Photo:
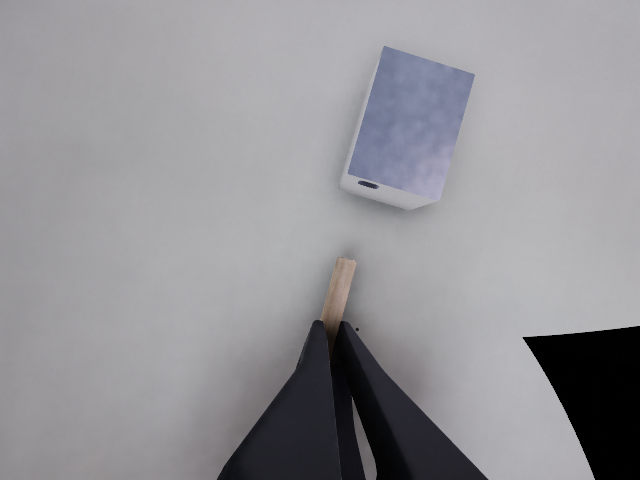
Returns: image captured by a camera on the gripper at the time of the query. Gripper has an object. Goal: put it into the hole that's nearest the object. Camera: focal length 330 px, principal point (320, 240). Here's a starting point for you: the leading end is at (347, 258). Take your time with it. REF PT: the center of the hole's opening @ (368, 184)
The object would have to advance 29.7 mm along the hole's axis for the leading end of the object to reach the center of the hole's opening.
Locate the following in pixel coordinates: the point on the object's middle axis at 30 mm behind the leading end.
(327, 333)
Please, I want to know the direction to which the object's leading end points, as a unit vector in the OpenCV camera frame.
[0.26, -0.96, 0.03]
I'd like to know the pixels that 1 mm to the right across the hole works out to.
2.6
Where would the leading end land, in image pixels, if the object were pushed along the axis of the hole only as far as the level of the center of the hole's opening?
(367, 186)
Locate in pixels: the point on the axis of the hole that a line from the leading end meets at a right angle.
(347, 258)
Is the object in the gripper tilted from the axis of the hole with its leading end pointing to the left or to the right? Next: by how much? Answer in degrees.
Left, 1°
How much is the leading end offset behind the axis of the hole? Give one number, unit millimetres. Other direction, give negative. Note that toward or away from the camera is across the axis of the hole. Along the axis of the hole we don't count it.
+2
